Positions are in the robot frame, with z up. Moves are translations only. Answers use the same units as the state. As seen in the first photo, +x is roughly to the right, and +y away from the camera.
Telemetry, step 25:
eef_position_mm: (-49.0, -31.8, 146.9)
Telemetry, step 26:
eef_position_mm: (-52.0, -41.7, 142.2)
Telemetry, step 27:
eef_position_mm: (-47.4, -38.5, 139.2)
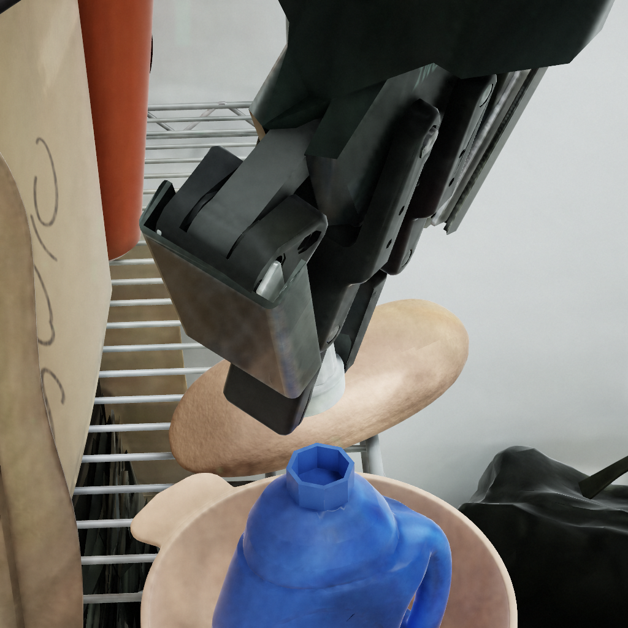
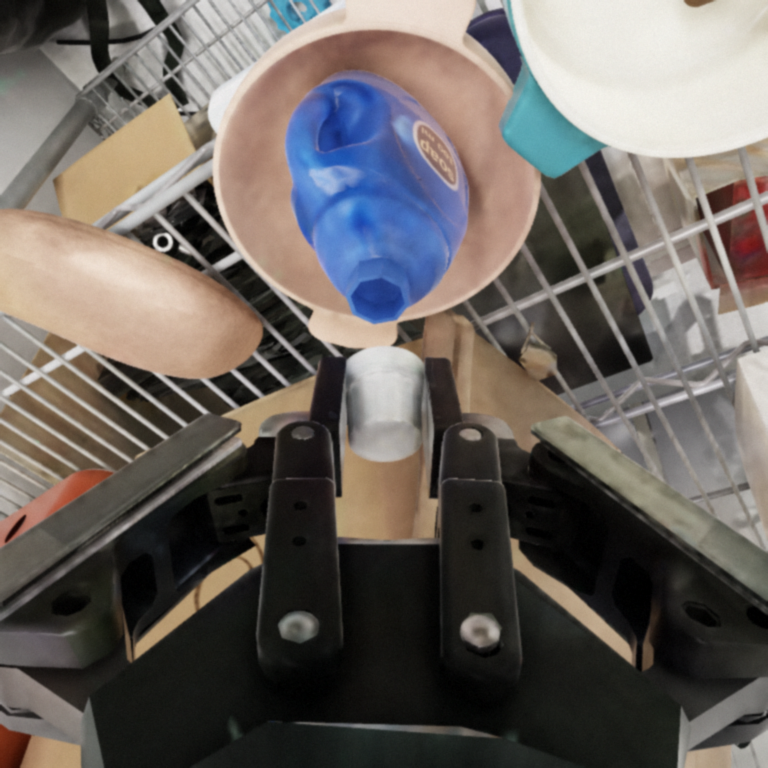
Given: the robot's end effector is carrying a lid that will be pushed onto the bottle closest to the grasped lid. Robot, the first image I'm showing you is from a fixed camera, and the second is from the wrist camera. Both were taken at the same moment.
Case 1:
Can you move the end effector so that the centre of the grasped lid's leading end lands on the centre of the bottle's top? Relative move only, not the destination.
(5.1, 0.2, -27.8)

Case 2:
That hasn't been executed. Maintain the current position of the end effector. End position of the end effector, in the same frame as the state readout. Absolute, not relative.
(-47.4, -38.5, 139.2)

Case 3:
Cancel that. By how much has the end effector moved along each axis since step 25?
(1.6, -6.7, -7.7)
